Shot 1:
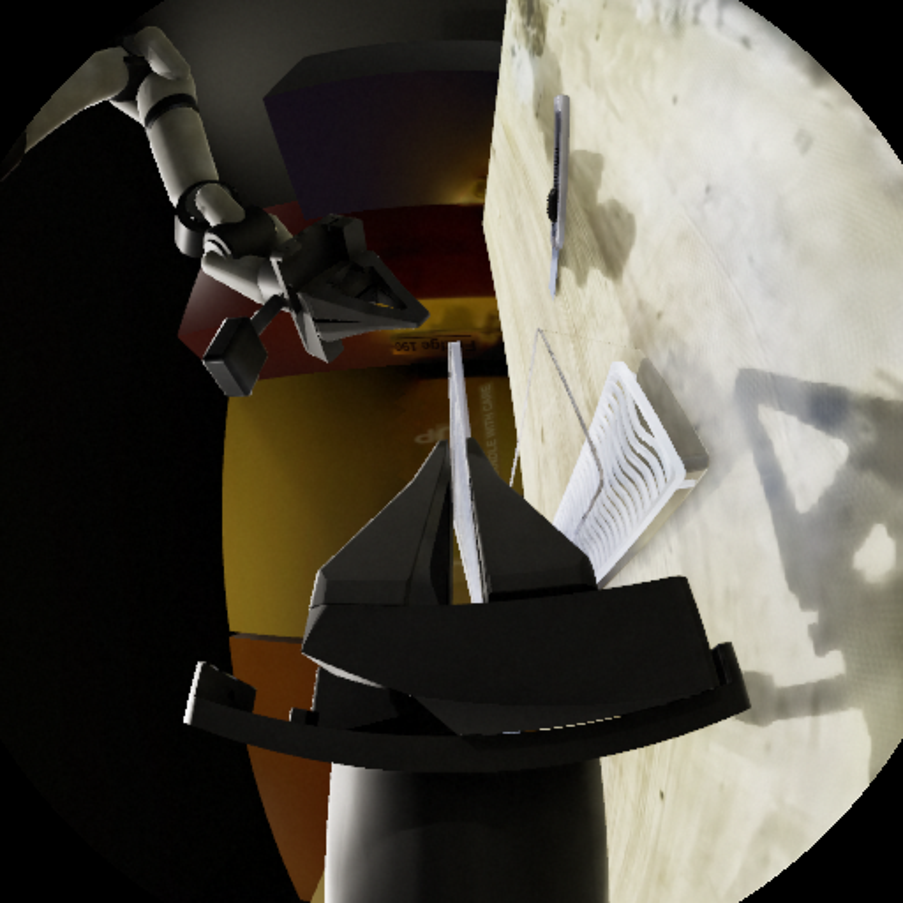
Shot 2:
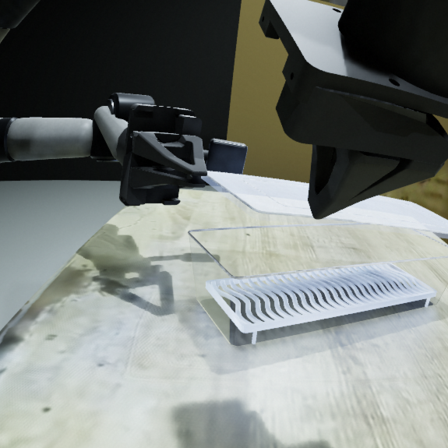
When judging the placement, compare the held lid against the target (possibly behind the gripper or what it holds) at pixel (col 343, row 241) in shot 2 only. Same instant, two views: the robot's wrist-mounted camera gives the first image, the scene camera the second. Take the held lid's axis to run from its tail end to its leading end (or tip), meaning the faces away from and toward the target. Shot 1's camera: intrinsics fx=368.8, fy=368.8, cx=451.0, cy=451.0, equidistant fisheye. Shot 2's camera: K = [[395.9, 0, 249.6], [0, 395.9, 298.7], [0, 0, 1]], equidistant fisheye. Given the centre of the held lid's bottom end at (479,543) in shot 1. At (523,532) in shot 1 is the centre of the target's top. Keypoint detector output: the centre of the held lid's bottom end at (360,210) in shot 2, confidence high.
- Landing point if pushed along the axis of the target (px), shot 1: (520,539)
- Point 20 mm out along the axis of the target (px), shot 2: (347,221)
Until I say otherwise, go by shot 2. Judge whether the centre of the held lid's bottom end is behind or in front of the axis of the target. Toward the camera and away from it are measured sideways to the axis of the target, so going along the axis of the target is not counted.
Behind
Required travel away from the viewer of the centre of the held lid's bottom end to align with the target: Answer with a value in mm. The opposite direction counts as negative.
-9
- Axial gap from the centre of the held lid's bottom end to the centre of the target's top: 32 mm
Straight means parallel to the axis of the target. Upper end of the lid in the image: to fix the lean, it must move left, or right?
left
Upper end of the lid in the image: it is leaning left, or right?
right
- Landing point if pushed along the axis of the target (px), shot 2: (354,241)
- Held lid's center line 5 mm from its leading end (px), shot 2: (362,205)
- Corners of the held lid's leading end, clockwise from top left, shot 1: (459,337), (482,551), (488,645), (469,516)
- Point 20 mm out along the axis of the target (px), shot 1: (496,534)
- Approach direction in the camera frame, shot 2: [-0.10, 0.88, 0.46]
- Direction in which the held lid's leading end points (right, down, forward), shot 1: [0.99, -0.09, -0.08]
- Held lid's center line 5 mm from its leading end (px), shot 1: (473,544)
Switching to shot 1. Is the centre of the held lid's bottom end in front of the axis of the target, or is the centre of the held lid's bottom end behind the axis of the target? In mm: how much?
12 mm behind
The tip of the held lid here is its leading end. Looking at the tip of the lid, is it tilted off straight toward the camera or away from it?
Toward
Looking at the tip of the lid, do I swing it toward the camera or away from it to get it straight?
Away
